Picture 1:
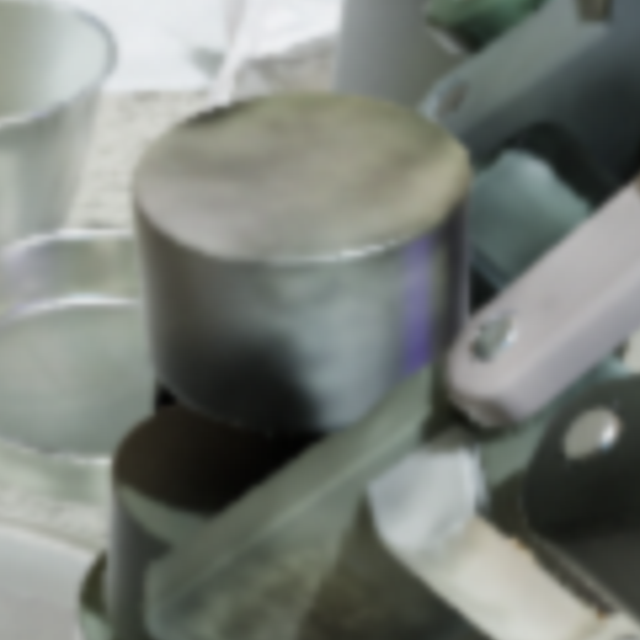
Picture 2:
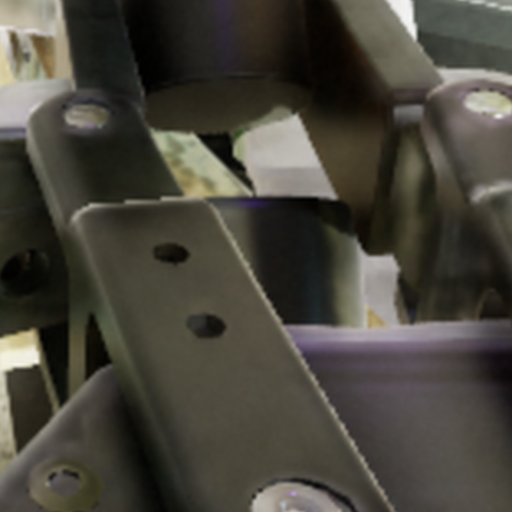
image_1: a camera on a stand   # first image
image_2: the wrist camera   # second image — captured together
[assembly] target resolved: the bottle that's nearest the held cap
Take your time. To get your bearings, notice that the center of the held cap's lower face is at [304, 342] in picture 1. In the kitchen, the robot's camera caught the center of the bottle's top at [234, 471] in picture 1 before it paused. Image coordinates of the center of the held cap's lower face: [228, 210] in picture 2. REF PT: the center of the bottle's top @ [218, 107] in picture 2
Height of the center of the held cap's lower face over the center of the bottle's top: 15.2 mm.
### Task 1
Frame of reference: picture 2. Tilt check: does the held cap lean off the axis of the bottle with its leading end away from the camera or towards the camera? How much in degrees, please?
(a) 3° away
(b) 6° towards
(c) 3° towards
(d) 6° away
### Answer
b
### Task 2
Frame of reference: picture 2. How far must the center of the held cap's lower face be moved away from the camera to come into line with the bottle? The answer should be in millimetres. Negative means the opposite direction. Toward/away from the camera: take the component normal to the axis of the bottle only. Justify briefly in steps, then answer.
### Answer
Picture 2: leading end at [228, 210], bottle at [218, 107]
Picture 1: leading end at [304, 342], bottle at [234, 471]
Let g be the gap along the axis, d the offset away from picture 2's camera, and s the offset to the right in picture 2
s ≈ 0.0 mm
In picture 2 it looks 12.8 mm out along the axis: 0.95 g + 0.3 d = 12.8
In picture 1 it looks 5.6 mm across the axis (right is positive): -0.97 d + 0.25 s = 5.6
Solving: g = 15.3 mm, d = -5.8 mm
So: +5.8
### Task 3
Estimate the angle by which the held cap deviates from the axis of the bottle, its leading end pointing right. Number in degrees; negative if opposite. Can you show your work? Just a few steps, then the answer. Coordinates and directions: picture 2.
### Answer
Leading end at [228, 210]
10 mm back along its center line: [233, 292]
If it were straight, that would be at [236, 291]
The difference has a component of 2.7 px left
At about 8.44 px/mm, that's 2.7 / 8.44 = 0.3 mm
Its back end leans asin(0.3 / 10) = 2° that way, so its leading end points right
So: +2
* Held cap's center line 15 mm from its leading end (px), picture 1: [299, 206]
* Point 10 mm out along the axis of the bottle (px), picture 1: [241, 390]
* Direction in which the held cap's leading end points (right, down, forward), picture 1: [0.10, 0.84, 0.53]
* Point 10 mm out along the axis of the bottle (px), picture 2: [225, 181]
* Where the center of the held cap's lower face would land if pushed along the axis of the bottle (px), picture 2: [216, 94]
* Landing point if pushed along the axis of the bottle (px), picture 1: [291, 467]
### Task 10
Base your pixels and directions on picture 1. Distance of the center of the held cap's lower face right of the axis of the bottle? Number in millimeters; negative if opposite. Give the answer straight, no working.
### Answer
+5.5
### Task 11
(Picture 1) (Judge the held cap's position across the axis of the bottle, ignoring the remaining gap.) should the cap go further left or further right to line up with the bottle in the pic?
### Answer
further left
